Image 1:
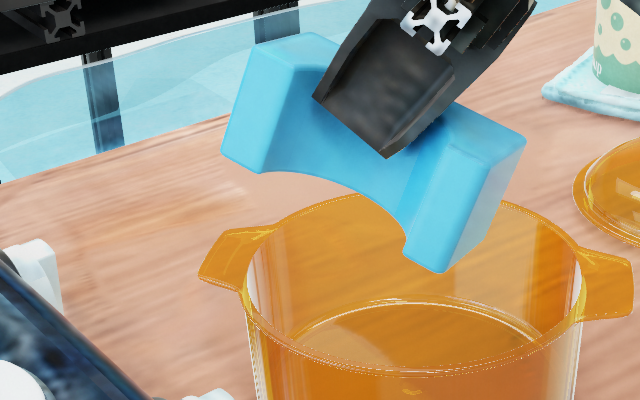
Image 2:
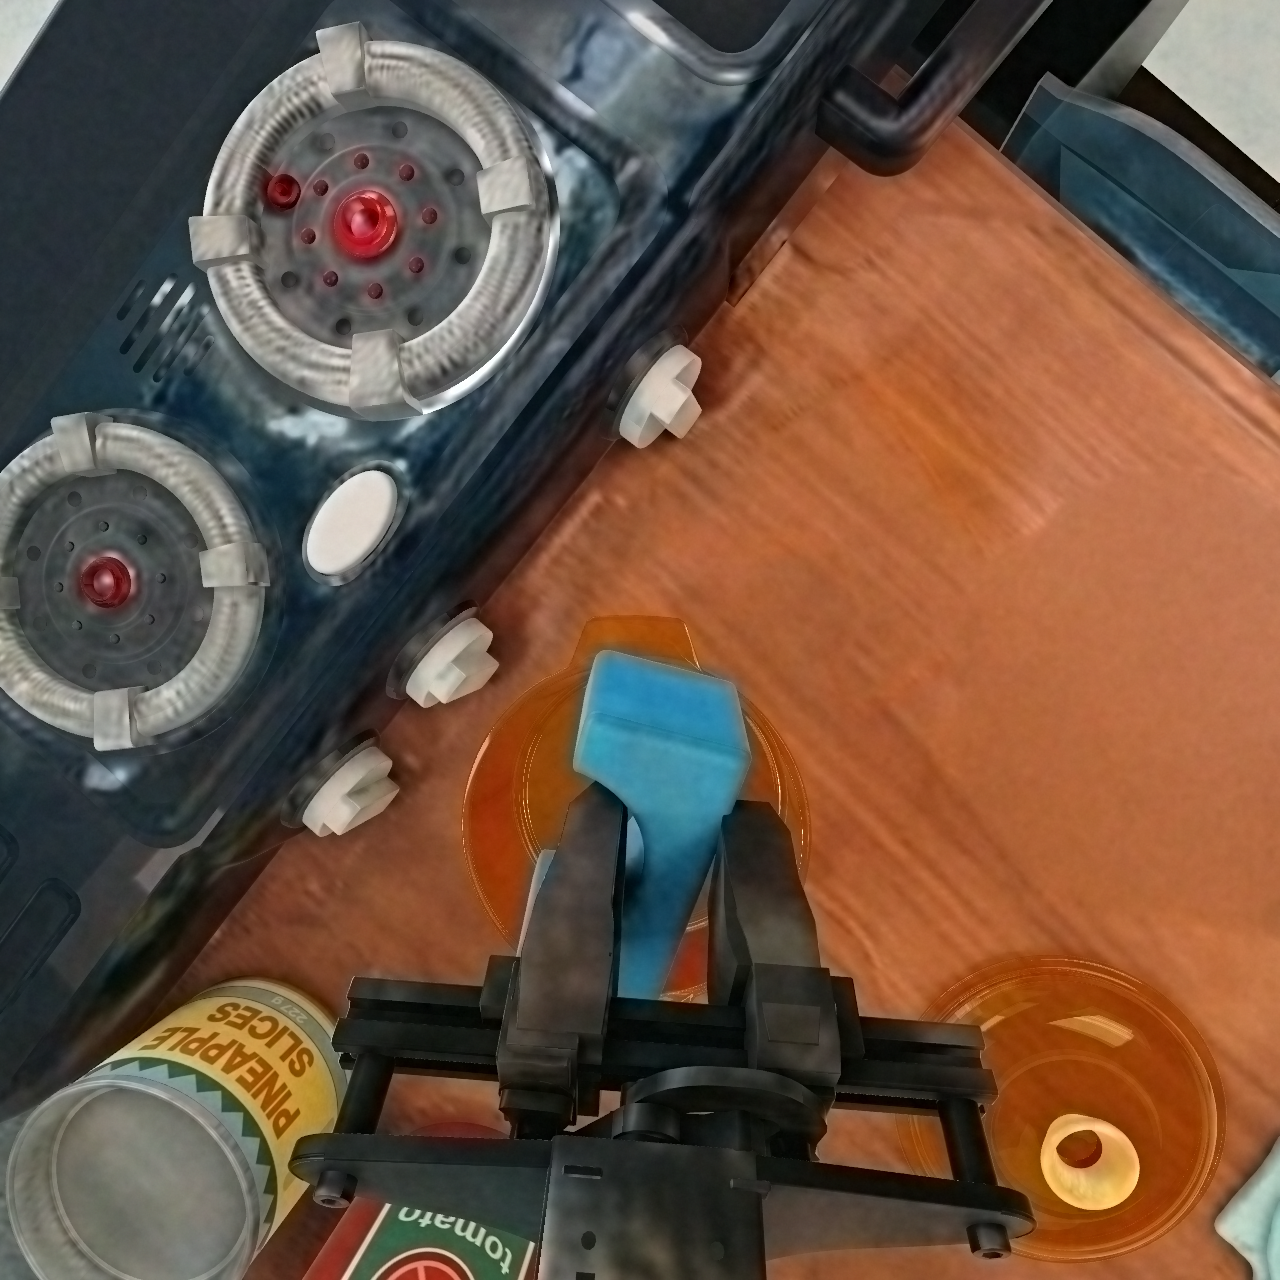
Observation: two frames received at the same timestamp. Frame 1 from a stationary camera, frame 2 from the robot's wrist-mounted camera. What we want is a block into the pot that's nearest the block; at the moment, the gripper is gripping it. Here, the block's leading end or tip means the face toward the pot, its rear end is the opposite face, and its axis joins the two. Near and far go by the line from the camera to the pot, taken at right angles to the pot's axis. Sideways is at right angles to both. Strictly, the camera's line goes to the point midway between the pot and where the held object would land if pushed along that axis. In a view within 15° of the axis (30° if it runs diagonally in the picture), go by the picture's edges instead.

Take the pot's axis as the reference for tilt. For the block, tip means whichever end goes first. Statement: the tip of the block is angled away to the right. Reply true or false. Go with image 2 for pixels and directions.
false

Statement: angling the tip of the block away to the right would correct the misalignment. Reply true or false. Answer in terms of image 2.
true

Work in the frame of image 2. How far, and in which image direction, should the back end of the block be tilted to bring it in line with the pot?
14° to the left

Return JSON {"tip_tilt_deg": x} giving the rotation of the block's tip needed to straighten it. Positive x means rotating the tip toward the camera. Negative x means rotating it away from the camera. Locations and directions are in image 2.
{"tip_tilt_deg": -16}

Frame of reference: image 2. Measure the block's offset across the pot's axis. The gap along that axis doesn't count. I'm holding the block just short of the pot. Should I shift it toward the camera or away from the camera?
I should shift it away from the camera.
